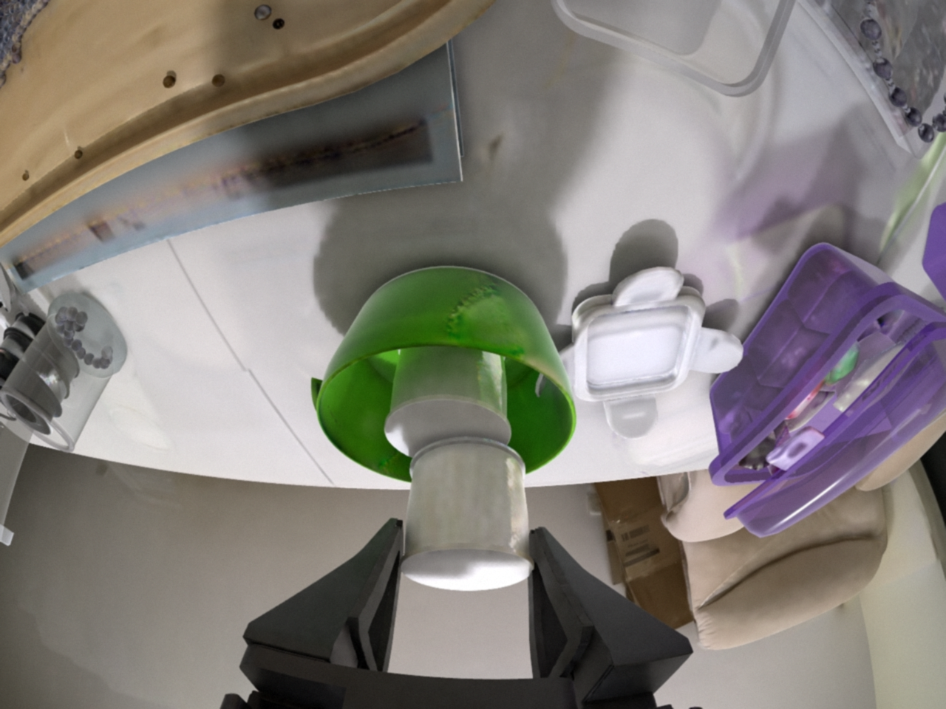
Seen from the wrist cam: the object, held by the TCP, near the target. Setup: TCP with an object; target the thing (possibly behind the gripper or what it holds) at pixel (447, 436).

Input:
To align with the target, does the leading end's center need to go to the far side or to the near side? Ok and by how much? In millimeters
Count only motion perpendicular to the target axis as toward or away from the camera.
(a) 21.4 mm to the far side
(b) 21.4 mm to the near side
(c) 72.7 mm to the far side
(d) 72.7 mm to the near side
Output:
b

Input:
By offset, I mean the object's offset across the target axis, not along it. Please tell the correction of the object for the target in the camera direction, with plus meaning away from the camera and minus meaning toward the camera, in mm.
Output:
-21.4 mm

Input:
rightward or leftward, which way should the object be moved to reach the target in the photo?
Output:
leftward

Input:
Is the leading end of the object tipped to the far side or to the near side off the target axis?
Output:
Far side

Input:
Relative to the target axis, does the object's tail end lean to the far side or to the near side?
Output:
Near side

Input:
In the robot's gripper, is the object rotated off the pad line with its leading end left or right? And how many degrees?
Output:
Left, 1 degree

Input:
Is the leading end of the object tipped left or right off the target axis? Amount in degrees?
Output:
0 degrees
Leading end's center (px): (467, 471)
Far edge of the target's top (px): (447, 465)
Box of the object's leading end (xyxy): [410, 436, 524, 498]
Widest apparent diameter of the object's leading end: 115 px
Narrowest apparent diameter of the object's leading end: 63 px
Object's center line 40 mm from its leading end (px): (466, 559)
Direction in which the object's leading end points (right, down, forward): [0.00, -0.65, 0.76]
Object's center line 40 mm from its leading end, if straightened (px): (466, 562)
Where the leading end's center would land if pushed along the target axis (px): (467, 463)
